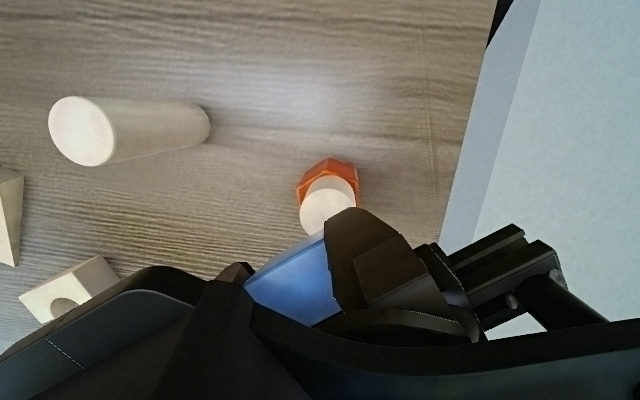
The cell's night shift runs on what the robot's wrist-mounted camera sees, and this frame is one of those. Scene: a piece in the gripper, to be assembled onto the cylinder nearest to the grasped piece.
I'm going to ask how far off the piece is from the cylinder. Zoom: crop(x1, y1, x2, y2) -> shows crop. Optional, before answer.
crop(200, 160, 430, 390)
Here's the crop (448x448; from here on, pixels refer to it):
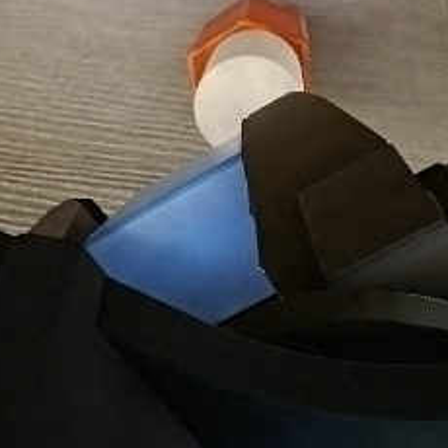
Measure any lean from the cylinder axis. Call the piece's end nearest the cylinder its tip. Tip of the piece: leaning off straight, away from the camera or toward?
Away
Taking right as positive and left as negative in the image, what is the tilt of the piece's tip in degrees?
4°
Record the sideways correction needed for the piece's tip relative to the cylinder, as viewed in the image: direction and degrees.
Left, 4°
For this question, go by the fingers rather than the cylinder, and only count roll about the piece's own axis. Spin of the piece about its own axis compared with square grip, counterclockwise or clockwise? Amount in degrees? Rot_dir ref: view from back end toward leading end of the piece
Counterclockwise, 1°
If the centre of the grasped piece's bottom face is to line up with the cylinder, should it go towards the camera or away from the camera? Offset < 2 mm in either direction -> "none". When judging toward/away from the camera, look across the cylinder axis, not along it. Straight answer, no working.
Towards
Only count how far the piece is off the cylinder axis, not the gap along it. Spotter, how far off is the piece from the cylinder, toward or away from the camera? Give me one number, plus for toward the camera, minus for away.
-9 mm
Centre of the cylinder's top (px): (249, 110)
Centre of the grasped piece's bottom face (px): (230, 218)
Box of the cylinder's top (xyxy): [193, 55, 305, 160]
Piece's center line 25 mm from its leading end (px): (211, 269)
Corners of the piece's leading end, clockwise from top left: (133, 193), (259, 121), (331, 245), (202, 313)
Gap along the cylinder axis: 37 mm
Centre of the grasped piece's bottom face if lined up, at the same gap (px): (238, 180)
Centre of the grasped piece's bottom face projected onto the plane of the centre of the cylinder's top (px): (243, 140)
